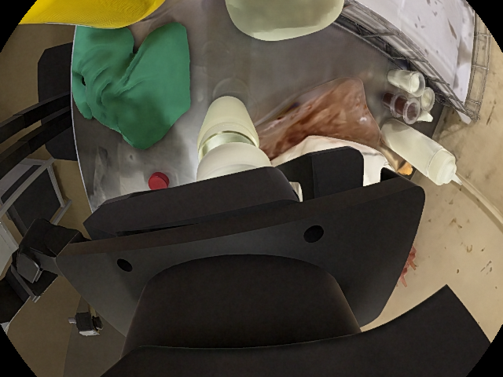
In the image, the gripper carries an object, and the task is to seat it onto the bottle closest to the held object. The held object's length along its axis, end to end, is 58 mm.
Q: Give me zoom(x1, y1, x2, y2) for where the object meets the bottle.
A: zoom(160, 120, 280, 240)
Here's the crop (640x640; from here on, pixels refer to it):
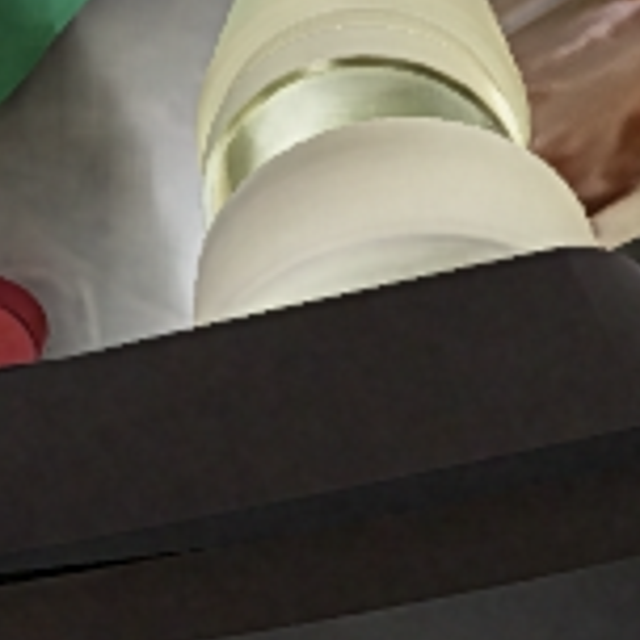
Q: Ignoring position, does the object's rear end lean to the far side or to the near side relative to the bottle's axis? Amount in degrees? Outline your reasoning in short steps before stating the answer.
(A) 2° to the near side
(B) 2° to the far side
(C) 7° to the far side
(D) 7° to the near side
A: If it were straight, the object would be seen about 32° from end-on
It's seen about 39° from end-on
Its rear end leans 39 - 32 = 7° to the far side, so its leading end points to the near side
Answer: C
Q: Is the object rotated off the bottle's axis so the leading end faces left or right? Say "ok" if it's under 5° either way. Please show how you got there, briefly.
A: Leading end at [398, 292]
10 mm back along its center line: [404, 340]
If it were straight, that would be at [402, 333]
The difference has a component of 2.2 px right
At about 7.9 px/mm, that's 2.2 / 7.9 = 0.3 mm
Its rear end leans asin(0.3 / 10) = 2° that way, so its leading end points left
Answer: ok
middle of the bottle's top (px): [364, 210]
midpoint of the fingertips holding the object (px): [408, 346]
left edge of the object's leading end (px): [198, 310]
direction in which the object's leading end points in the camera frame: [-0.14, -0.67, 0.73]
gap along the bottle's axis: 20.9 mm
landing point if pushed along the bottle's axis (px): [392, 220]
